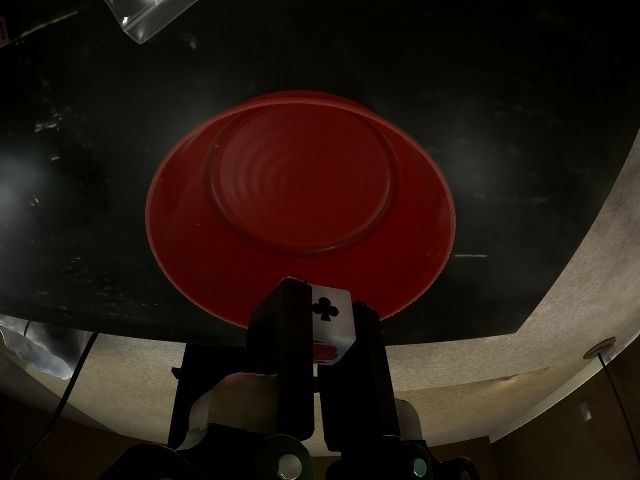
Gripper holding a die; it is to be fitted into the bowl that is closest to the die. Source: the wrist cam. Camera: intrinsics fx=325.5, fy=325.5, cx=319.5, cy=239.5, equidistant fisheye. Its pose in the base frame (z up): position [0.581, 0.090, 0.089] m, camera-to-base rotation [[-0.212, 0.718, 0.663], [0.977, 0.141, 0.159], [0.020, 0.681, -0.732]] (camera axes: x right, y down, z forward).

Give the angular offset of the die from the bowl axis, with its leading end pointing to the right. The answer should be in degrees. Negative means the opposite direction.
-1
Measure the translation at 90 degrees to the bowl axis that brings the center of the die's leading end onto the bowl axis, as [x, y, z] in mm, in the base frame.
[13.9, -3.1, 0.0]
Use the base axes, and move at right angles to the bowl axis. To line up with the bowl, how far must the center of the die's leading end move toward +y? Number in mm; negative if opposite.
-3.1
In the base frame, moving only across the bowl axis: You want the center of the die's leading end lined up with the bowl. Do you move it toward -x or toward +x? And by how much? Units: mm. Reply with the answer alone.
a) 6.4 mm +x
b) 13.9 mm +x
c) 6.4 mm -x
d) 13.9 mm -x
b
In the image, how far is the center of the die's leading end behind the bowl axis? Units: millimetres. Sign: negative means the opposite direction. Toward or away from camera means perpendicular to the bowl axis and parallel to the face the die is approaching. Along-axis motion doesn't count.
-13.1
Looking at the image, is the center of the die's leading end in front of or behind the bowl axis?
In front
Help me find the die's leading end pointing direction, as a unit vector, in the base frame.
[0.00, -0.01, -1.00]
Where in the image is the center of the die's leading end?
(314, 301)
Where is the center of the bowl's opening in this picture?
(298, 256)
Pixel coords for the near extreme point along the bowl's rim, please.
(298, 103)
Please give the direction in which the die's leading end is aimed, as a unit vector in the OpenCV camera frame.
[-0.03, -0.68, 0.73]
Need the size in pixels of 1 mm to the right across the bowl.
2.7
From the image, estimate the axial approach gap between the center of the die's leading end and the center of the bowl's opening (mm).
30.3
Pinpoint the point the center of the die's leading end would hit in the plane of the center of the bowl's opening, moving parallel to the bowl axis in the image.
(314, 230)
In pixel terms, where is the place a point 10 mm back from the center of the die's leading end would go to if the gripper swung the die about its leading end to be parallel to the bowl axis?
(315, 332)
